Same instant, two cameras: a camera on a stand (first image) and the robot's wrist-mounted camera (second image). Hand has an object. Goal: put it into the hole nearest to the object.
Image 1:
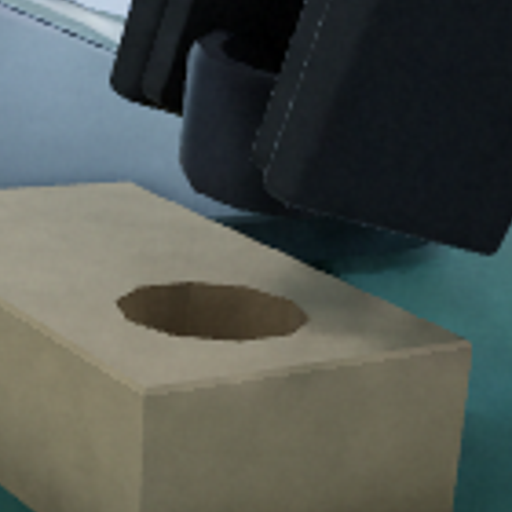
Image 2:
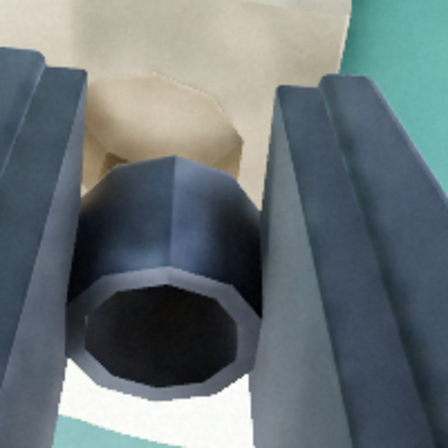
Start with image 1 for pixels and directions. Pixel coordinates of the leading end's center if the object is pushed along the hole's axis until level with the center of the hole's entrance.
(260, 318)
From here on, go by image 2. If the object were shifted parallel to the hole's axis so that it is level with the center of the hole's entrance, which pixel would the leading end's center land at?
(190, 132)
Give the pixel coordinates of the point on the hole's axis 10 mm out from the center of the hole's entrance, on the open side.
(127, 228)
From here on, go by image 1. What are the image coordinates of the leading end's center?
(269, 186)
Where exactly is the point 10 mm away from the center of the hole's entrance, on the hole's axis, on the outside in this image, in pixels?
(219, 195)
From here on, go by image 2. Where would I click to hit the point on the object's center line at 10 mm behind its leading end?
(162, 329)
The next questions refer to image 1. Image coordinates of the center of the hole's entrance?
(213, 310)
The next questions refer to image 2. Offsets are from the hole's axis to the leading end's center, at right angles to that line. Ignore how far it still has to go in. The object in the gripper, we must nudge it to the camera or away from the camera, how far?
Away from the camera, 3.1 mm.
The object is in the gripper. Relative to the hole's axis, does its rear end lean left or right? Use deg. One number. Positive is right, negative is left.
7
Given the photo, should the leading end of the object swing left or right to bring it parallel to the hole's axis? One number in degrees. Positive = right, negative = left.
7
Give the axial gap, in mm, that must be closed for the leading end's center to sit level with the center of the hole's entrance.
11.5 mm
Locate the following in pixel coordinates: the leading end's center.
(168, 225)
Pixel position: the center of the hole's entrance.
(149, 149)
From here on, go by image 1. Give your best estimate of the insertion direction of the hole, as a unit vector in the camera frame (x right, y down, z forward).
[-0.10, 0.89, 0.45]
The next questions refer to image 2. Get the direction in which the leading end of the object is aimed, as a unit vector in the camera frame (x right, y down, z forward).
[0.03, -0.56, 0.83]
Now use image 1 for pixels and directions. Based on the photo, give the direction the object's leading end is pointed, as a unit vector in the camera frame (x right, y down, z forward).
[-0.17, 0.82, 0.54]
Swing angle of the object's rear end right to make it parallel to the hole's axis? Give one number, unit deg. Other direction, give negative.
-4
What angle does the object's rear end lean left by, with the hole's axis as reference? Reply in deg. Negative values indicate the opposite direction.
-4
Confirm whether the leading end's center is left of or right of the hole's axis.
Right
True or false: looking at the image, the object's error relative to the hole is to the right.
True
